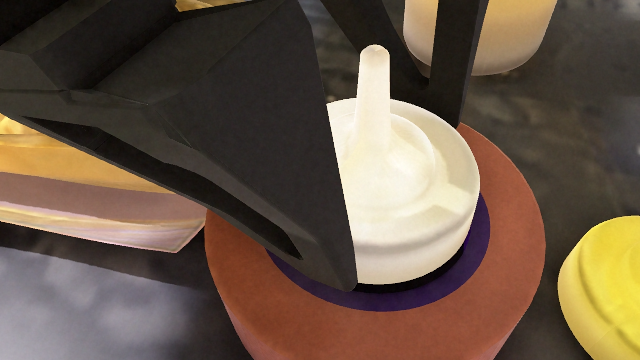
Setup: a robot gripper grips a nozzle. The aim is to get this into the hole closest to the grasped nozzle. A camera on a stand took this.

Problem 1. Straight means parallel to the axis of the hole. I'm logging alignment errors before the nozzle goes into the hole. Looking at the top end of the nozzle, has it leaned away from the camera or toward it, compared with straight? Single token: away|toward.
toward
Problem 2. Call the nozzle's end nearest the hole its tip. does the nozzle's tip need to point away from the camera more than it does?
no
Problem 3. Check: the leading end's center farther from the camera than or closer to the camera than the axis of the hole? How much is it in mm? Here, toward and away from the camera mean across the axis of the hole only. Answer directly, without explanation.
Closer, 0.2 mm
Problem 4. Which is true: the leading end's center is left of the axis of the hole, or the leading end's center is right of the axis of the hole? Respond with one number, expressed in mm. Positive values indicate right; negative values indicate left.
-0.2
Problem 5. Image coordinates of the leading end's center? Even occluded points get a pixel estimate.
(370, 200)
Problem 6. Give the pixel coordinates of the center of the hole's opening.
(370, 208)
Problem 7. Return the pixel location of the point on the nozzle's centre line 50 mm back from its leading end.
(375, 67)
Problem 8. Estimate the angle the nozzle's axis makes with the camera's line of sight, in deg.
33°
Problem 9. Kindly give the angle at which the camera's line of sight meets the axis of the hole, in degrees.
37°
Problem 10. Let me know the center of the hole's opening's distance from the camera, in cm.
14.4 cm
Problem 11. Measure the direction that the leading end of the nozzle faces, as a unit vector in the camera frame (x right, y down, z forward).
[0.07, 0.58, 0.81]
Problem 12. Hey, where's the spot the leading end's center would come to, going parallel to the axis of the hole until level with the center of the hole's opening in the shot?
(369, 208)
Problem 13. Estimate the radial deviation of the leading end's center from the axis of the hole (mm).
0.2 mm
